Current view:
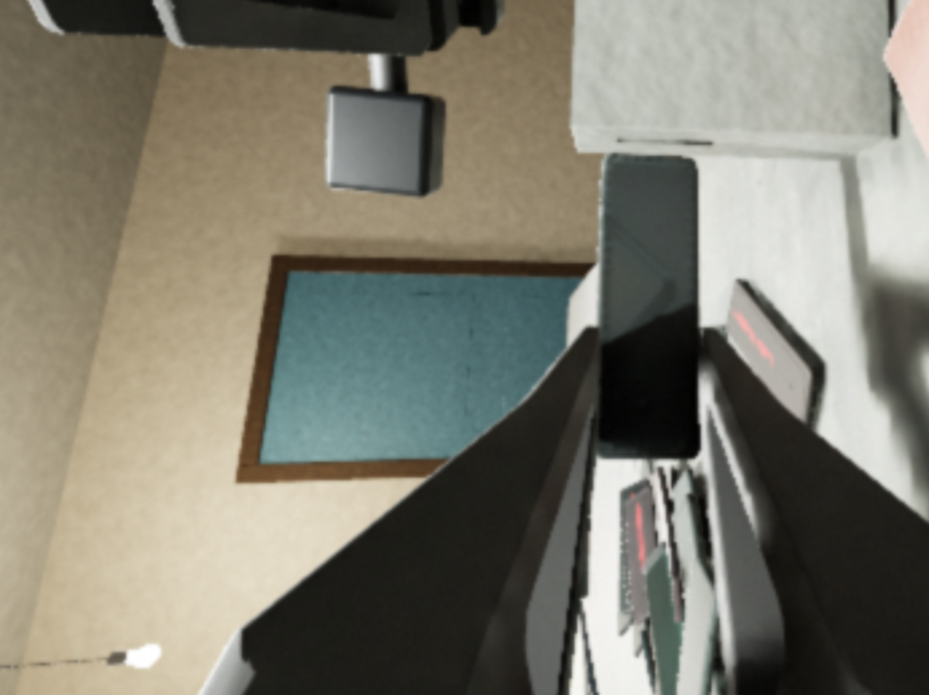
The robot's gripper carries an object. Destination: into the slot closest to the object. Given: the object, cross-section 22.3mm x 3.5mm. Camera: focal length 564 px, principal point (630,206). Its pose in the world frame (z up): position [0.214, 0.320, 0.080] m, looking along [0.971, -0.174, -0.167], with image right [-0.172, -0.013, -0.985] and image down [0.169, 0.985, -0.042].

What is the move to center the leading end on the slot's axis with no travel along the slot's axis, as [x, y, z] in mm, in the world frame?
[2.3, -0.1, -4.2]

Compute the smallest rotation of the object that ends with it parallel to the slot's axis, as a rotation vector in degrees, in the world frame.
[-2, 0, -10]

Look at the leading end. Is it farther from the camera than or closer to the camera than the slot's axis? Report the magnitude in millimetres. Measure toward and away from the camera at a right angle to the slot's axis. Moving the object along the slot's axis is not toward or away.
Unclear from this view: probably between 11.0 mm closer and 1.0 mm farther. A closer look or another angle would help.

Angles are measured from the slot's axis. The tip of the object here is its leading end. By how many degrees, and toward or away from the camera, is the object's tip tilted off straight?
11 degrees, away from the camera.

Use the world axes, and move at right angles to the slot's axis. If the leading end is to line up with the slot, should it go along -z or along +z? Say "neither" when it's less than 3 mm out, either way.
-z

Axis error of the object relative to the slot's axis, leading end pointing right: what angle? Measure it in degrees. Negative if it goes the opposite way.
0

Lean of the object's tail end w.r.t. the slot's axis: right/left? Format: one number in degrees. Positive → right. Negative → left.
0

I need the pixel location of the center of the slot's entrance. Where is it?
(665,141)

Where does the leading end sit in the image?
(649,156)

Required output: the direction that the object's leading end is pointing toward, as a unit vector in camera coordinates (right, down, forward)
[0.02, -0.96, 0.29]

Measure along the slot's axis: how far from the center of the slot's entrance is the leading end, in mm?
4.2 mm

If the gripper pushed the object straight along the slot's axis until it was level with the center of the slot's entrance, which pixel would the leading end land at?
(650,138)
